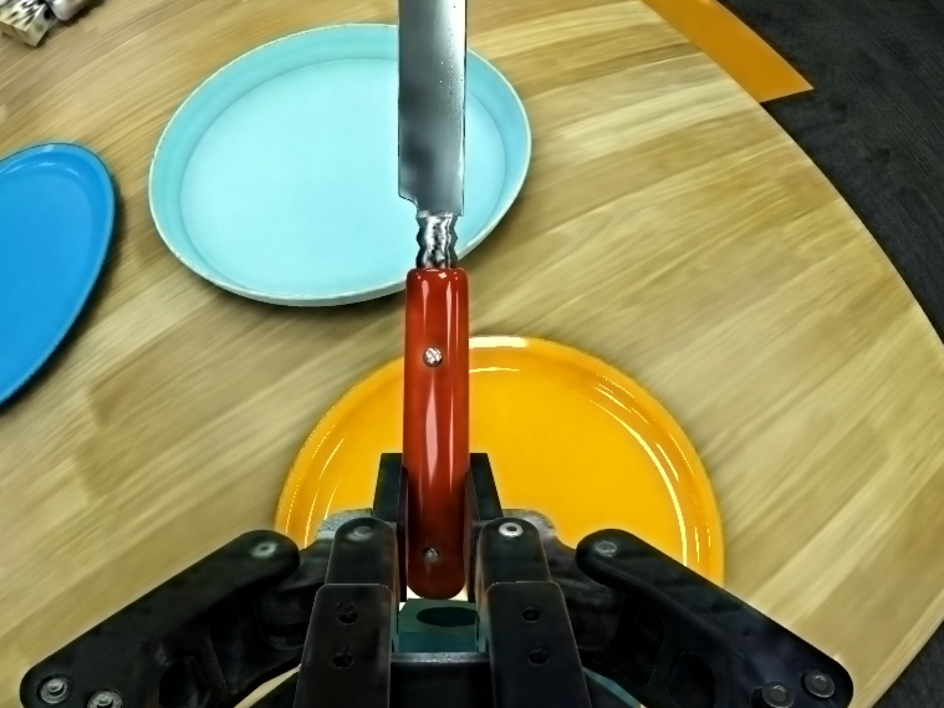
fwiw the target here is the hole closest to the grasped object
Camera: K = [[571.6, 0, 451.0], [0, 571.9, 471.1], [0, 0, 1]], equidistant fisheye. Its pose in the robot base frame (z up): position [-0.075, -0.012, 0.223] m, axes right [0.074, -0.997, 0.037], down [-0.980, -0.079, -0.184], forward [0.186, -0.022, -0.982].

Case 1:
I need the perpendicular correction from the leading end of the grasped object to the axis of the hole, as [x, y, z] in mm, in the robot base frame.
[0.3, -3.9, 0.1]
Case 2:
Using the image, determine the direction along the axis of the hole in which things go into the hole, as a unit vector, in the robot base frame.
[-0.95, -0.09, -0.30]
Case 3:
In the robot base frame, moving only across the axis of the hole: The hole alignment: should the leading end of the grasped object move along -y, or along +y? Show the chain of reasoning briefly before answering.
Move right ≈ 3.9 mm, along [0.08, -1.00, 0.02]
Move farther from the camera ≈ 0.0 mm, along [0.31, 0.00, -0.95]
y: 3.9 × -1.0 + 0.0 × 0.0 = -3.9 mm
Answer: -y
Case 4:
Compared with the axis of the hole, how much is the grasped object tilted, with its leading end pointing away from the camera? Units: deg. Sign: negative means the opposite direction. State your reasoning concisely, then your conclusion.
If it were straight, the grasped object would be seen about 70° from end-on
It's seen about 57° from end-on
Its rear end leans 70 - 57 = 13° closer to the camera, so its leading end points farther from the camera
Answer: +13
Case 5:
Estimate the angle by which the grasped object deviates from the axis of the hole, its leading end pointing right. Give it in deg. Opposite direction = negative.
0
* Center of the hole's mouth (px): (450, 616)
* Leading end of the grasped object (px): (435, 596)
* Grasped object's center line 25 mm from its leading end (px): (435, 515)
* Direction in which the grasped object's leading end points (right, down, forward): [-0.01, 0.94, 0.35]
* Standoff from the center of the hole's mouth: 6.0 mm
